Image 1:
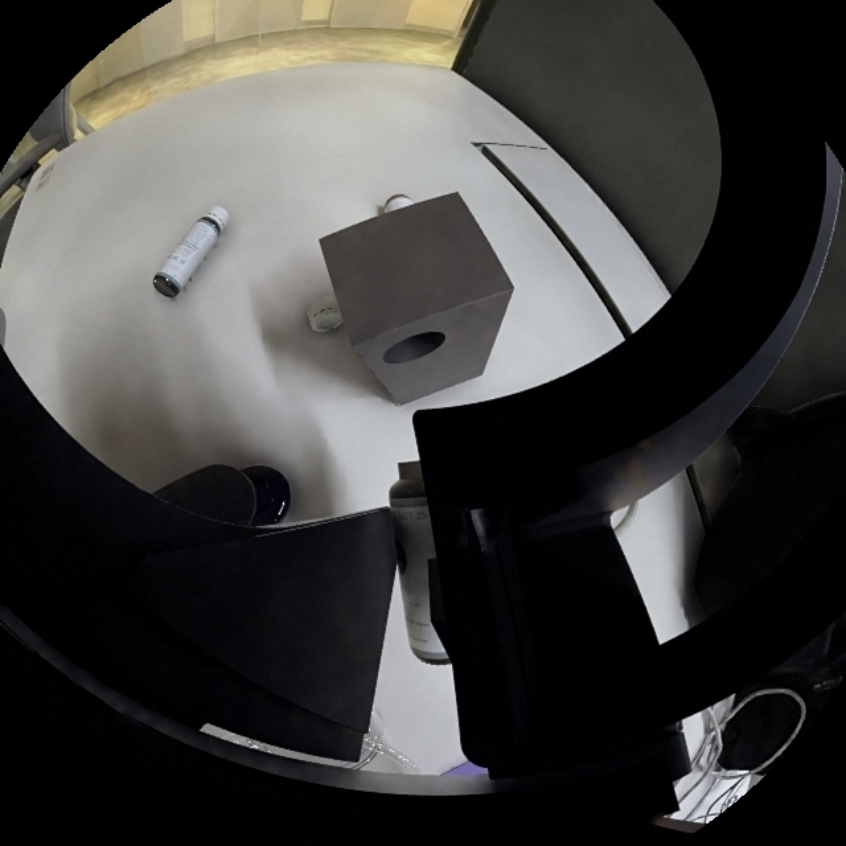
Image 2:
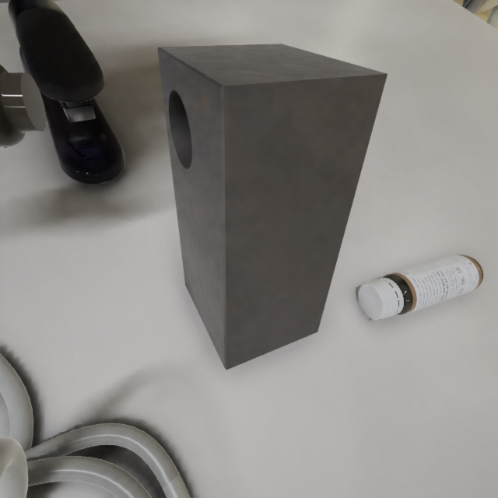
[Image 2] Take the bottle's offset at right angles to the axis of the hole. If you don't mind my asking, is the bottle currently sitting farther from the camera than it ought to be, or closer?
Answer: farther
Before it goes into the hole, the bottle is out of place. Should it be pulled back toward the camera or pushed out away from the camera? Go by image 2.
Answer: Pulled back
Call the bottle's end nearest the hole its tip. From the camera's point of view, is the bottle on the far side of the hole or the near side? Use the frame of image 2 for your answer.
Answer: The far side
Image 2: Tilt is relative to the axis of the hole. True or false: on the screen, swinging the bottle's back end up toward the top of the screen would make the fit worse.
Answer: True
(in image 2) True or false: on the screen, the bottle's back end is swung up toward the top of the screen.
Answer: True
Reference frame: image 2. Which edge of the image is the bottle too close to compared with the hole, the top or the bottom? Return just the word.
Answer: top
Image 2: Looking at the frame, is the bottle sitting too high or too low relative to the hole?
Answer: Too high
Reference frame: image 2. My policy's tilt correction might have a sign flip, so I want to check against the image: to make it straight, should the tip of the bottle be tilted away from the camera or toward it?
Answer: The tip should be tilted away from the camera.
